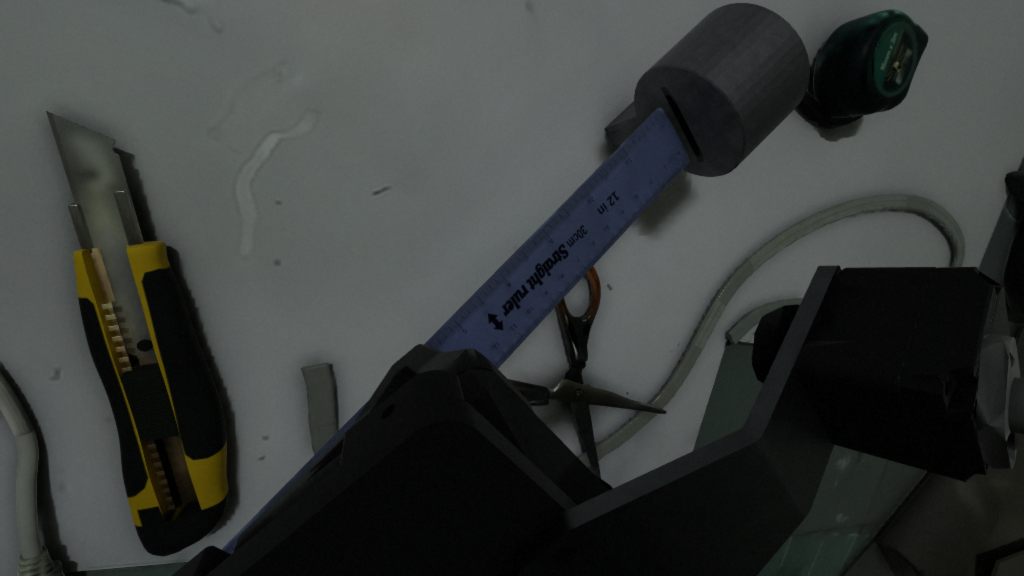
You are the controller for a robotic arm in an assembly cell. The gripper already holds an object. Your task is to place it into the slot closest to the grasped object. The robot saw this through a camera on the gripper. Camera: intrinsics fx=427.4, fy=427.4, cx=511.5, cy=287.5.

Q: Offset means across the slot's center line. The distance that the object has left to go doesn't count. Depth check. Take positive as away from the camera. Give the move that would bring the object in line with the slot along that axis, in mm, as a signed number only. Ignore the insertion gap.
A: -1.5
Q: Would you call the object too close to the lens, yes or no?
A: No
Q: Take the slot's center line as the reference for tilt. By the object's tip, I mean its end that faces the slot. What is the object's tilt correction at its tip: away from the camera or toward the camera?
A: The tip needs 4.7° toward the camera.
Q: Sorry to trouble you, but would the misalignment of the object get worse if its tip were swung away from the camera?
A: Yes
